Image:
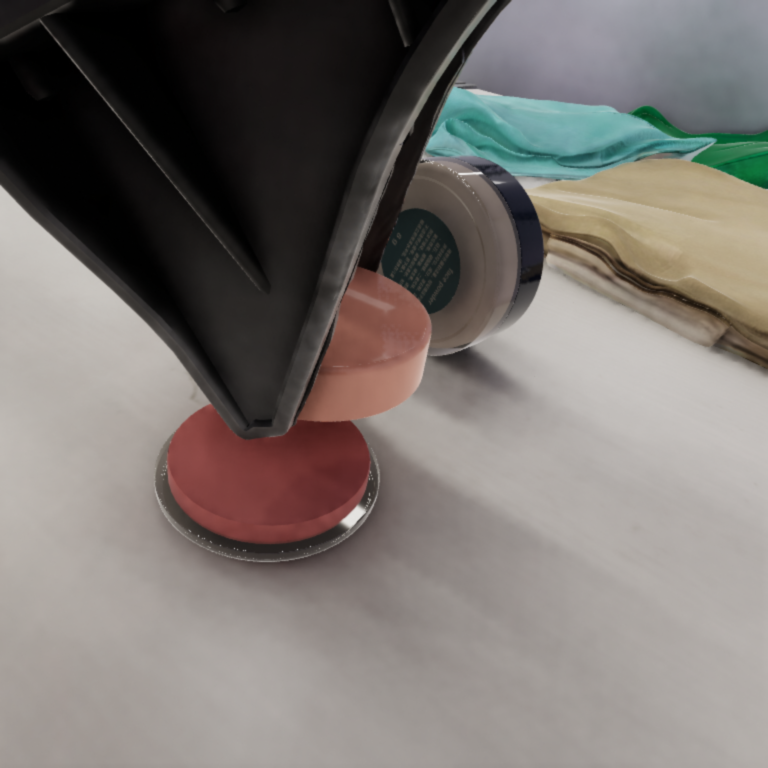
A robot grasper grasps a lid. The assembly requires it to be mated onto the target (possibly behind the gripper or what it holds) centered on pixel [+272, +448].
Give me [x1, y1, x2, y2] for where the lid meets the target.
[70, 210, 500, 640]
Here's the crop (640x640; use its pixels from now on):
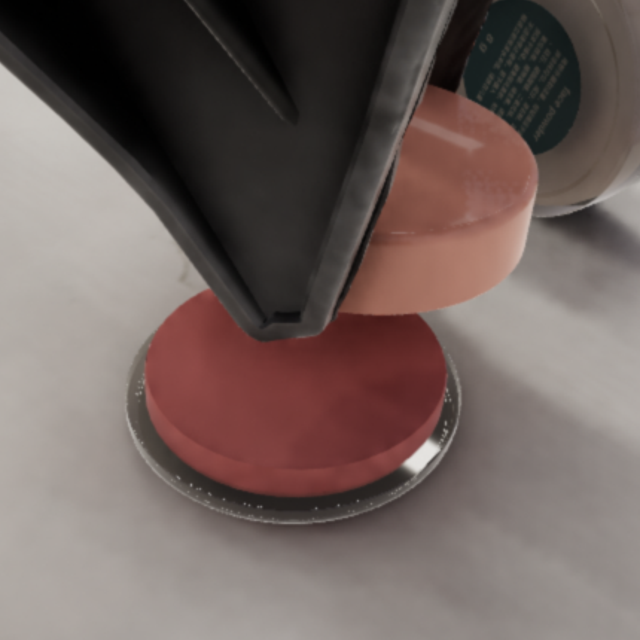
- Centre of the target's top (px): (301, 355)
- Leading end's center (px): (364, 211)
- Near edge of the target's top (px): (287, 470)
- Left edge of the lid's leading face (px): (195, 194)
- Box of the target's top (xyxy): [143, 267, 446, 469]
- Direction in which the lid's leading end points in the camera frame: [-0.16, 0.81, 0.57]
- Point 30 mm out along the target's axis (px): (311, 199)
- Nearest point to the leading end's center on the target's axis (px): (307, 268)
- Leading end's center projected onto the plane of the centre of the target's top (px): (355, 293)
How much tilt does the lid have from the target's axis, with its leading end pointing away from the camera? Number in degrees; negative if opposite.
1
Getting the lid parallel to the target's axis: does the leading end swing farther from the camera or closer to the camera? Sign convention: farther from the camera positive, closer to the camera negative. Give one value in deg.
-1
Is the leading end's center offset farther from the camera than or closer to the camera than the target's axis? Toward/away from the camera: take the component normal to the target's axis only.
Farther
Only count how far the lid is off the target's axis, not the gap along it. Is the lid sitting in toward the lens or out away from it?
out
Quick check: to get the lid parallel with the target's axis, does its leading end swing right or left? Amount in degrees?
0 degrees
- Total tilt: 1 degree
